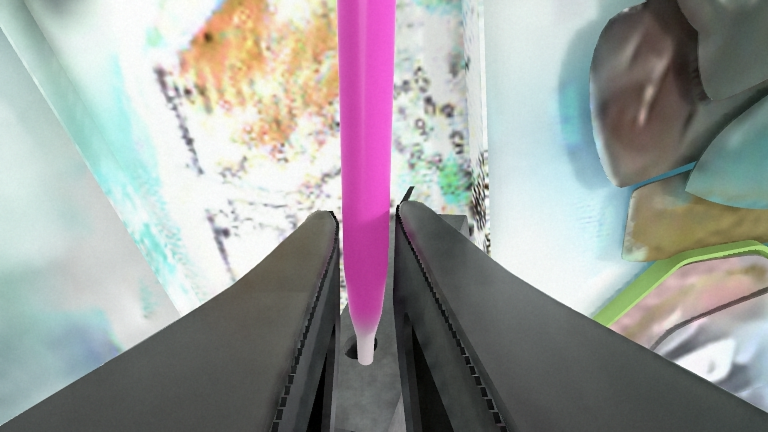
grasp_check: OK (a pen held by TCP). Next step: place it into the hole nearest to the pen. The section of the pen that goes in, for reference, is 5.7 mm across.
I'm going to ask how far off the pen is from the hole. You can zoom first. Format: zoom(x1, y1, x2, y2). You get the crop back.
zoom(250, 220, 460, 430)
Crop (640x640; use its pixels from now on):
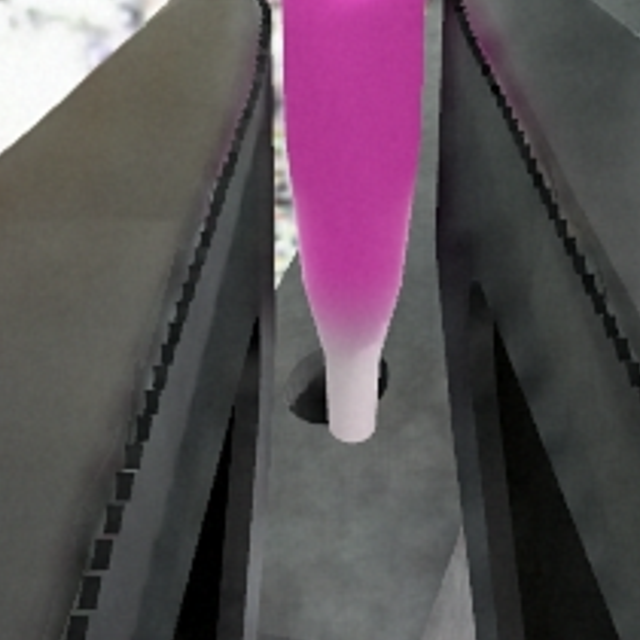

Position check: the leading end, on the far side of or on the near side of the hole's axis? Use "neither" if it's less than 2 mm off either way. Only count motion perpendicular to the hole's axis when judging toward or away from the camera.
near side

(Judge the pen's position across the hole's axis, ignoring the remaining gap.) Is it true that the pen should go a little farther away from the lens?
Yes

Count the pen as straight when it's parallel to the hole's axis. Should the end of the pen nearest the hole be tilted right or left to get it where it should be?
right

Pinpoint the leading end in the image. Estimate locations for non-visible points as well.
(352, 424)

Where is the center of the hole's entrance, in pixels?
(336, 383)

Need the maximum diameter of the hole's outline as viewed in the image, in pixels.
108

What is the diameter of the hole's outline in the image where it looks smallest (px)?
78

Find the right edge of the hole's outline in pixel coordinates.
(387, 366)

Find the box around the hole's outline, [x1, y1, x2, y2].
[283, 343, 388, 425]

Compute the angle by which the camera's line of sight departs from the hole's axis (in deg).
45

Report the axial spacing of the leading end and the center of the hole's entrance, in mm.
3

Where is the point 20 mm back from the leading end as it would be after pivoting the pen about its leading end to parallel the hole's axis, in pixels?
(277, 172)

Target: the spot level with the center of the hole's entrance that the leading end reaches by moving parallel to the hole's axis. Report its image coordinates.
(362, 458)

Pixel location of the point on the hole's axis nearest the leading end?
(326, 349)
